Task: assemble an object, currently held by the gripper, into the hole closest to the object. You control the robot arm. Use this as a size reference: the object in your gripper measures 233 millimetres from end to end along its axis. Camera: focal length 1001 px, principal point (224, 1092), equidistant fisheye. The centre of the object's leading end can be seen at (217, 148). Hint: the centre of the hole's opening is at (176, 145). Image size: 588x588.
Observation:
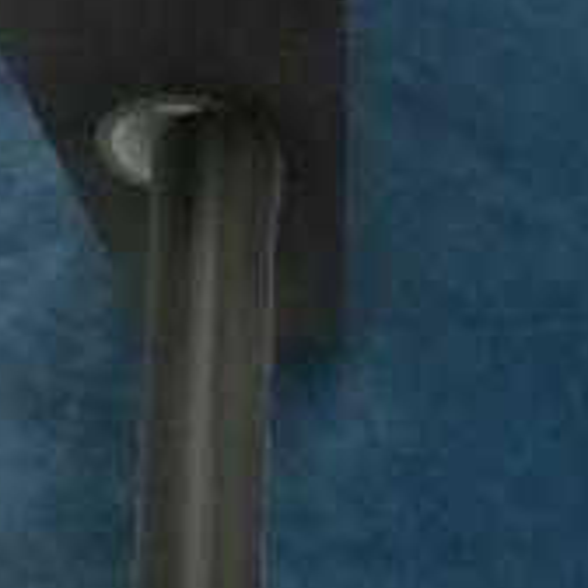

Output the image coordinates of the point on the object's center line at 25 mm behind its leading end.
(212, 267)
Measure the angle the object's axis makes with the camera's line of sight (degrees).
49°
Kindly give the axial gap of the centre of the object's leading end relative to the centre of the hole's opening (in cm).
0.54 cm
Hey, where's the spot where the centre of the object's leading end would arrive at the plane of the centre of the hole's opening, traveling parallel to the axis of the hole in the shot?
(217, 123)
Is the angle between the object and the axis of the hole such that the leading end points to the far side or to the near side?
Far side
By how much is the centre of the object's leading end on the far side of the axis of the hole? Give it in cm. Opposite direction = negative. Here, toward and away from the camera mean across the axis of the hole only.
-0.69
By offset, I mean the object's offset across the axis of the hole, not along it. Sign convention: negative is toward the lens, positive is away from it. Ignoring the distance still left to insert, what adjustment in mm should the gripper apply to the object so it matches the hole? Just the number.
6.9
